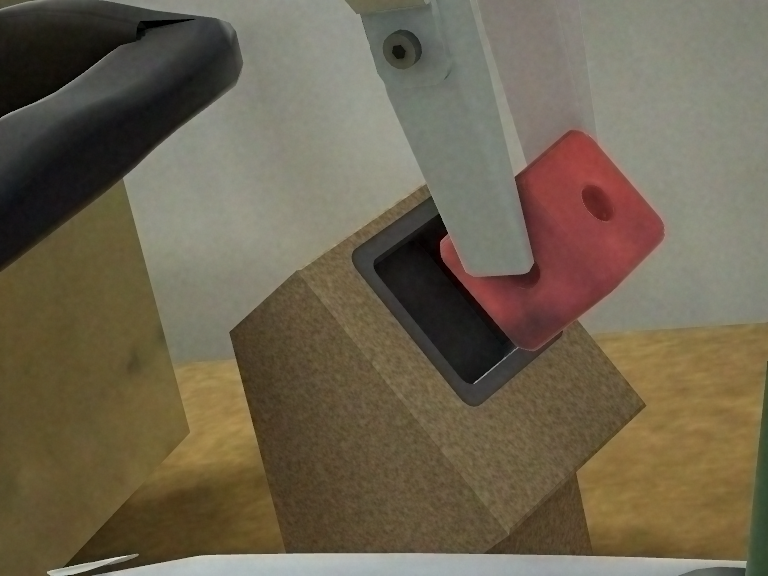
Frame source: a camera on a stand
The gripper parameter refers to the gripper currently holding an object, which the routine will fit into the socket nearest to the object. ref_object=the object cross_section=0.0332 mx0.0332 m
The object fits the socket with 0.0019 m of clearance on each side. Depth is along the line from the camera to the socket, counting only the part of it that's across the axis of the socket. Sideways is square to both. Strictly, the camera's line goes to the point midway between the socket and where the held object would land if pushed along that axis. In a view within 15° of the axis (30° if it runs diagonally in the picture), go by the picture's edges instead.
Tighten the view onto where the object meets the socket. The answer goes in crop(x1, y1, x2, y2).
crop(300, 80, 690, 470)
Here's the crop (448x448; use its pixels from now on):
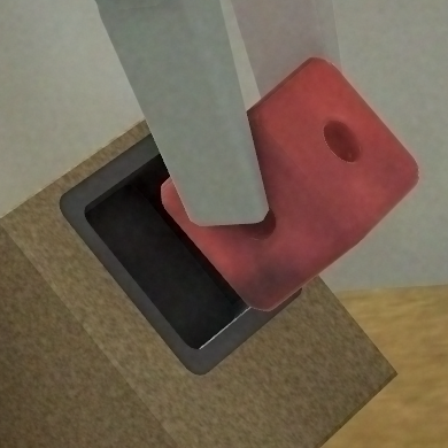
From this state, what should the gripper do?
Twist the object 3° clockwise, as seen from its tail end. Shift the object 4.0 mm toward the top of the picture and 1.6 mm to the near side. Then guide it straight in.
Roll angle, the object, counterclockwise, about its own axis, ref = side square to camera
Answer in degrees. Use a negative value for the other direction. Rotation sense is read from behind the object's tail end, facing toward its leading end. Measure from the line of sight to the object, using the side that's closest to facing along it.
2
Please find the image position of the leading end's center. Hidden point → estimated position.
(239, 225)
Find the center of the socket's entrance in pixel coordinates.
(183, 246)
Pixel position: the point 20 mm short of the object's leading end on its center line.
(301, 175)
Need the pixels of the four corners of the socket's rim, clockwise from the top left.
(78, 210), (173, 143), (284, 279), (194, 354)
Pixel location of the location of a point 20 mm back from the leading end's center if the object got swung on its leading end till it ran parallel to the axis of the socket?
(299, 175)
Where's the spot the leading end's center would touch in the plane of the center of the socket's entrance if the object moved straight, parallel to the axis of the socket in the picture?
(200, 258)
